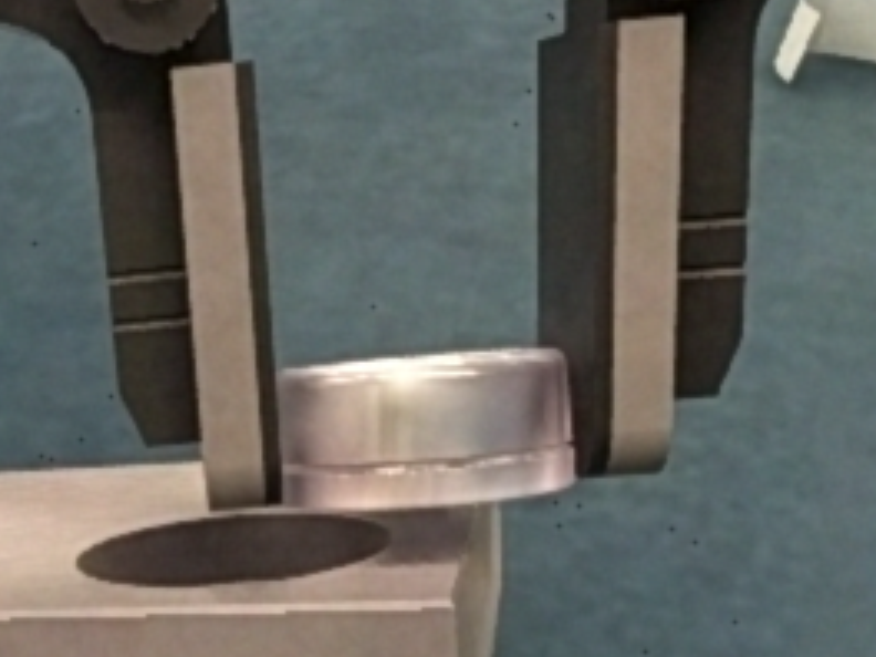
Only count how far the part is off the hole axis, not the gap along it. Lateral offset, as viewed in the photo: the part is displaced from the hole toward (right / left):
Right
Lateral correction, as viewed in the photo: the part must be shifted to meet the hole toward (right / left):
Left
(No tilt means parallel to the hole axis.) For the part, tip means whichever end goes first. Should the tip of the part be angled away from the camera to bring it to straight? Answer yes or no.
yes
